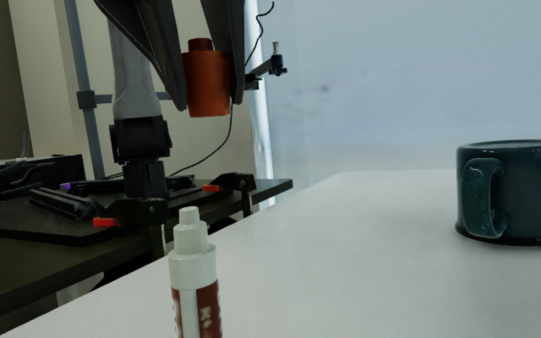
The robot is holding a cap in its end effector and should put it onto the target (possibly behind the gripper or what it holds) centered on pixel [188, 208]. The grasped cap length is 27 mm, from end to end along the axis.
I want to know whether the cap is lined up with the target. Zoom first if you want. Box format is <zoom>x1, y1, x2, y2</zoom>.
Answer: <zoom>70, 0, 350, 280</zoom>
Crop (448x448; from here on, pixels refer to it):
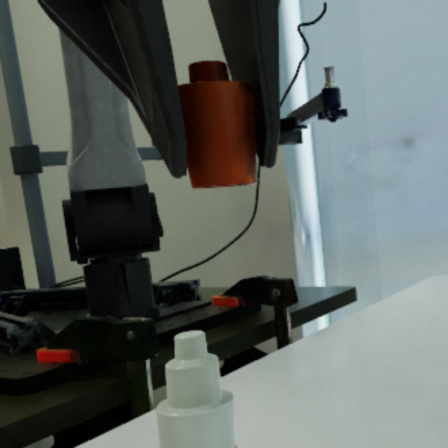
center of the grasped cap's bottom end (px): (224, 186)
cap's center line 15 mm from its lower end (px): (218, 119)
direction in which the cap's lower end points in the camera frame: [0.08, 0.99, 0.12]
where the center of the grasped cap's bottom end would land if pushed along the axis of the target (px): (239, 321)
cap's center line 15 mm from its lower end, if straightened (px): (217, 119)
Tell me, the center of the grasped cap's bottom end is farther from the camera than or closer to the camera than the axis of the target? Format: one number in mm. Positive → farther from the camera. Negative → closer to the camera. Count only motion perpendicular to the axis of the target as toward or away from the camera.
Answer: 7.4
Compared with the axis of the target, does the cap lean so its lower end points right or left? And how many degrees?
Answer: 1 deg left
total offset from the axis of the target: 13.7 mm
